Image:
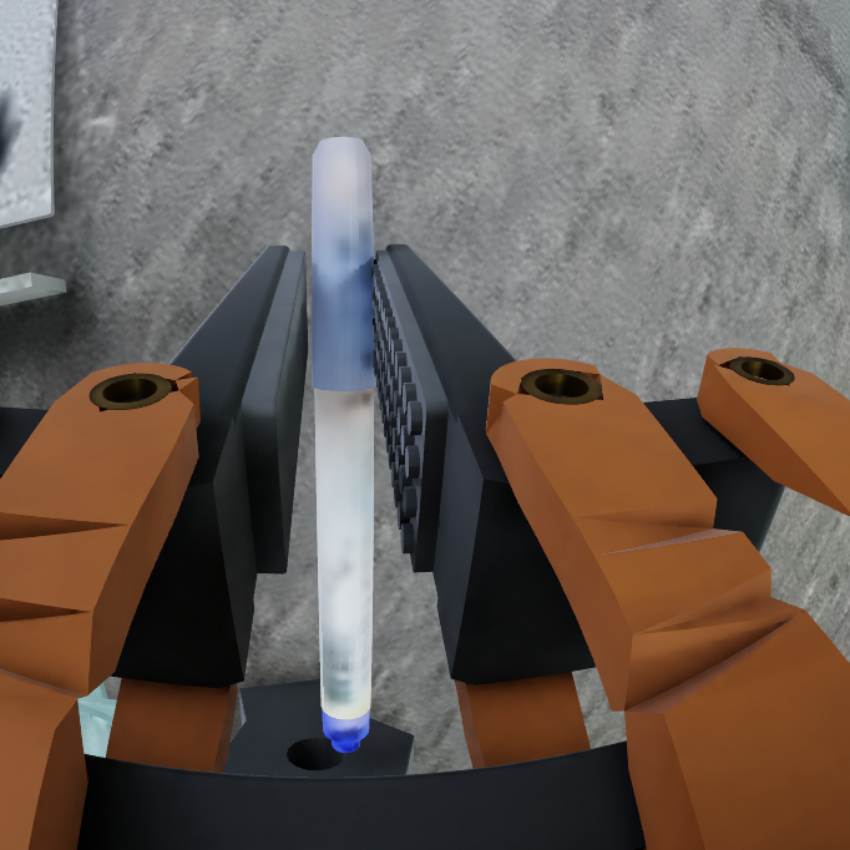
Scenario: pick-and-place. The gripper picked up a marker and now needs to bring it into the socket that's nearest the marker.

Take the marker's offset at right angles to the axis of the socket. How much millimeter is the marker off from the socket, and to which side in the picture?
7.2 mm to the right
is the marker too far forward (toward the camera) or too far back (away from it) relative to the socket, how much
too far forward, 8.0 mm
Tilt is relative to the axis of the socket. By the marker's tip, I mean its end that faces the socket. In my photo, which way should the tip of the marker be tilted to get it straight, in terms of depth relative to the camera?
Toward the camera
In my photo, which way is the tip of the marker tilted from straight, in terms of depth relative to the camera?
Away from the camera
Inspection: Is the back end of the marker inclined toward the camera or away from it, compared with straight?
The back end is inclined 9° toward the camera.
